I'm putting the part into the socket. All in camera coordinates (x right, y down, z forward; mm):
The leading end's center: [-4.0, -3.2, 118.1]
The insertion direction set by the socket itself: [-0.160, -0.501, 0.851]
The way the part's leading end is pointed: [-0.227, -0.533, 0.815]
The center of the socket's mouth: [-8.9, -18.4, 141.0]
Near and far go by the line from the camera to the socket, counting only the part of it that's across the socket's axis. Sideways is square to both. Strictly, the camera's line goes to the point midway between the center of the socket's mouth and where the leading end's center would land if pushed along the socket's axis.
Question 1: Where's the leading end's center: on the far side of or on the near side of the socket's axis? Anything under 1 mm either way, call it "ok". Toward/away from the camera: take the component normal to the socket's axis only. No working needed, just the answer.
Far side

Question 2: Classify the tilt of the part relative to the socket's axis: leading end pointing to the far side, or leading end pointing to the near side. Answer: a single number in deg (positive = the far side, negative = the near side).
-3.4

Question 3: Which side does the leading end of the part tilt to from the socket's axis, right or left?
Left
